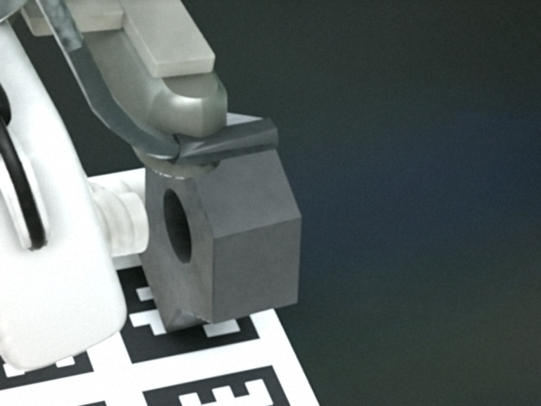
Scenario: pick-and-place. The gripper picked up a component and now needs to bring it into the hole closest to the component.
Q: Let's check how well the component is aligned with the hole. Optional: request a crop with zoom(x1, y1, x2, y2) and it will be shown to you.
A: zoom(30, 130, 240, 340)
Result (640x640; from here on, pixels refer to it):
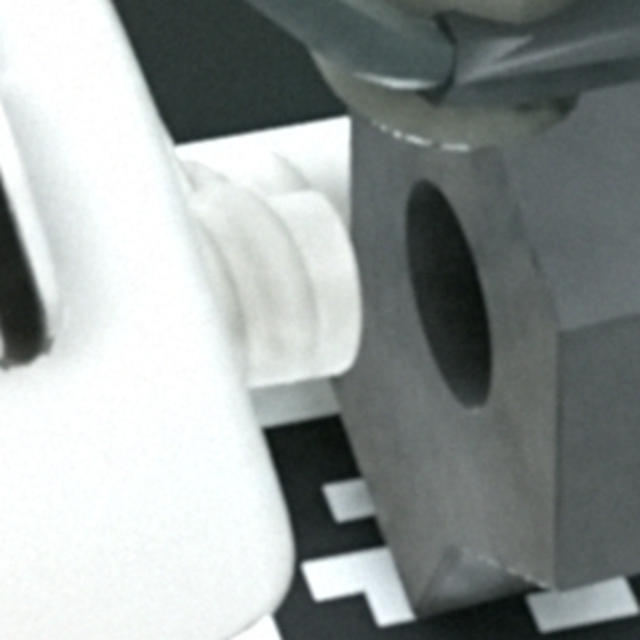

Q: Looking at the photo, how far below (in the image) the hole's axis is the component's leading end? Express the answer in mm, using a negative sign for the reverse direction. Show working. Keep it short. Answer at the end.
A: Leading end at (328, 281), hole at (448, 295)
Gap along the axis ≈ 12.9 mm
Pushed straight in, it lands at (439, 254)
Its miss has a component of 41.6 px up in the image
Scale that way ≈ 9.16 px/mm
Offset = 41.6 / 9.16 = 4.5 mm
Answer: -4.5

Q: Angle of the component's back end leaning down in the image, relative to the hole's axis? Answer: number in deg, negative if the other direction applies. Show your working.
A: Leading end at (328, 281)
10 mm back along its center line: (242, 294)
If it were straight, that would be at (241, 302)
The difference has a component of 7.1 px up in the image
At about 9.27 px/mm, that's 7.1 / 9.27 = 0.8 mm
Its back end leans asin(0.8 / 10) = 5° that way, so its leading end points down in the image
Answer: -5

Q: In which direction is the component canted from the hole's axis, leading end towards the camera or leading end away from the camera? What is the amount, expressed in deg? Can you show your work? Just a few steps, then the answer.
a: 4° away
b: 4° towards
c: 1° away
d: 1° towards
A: If it were straight, the component would be seen about 74° from end-on
It's seen about 70° from end-on
Its back end leans 74 - 70 = 4° towards the camera, so its leading end points away from the camera
Answer: a

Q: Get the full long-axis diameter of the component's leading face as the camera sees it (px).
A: 184 px

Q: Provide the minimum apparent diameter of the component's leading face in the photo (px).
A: 63 px

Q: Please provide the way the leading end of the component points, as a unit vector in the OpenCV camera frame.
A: [0.90, -0.14, 0.40]

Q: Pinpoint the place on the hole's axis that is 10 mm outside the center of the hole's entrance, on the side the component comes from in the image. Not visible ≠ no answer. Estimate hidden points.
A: (362, 316)
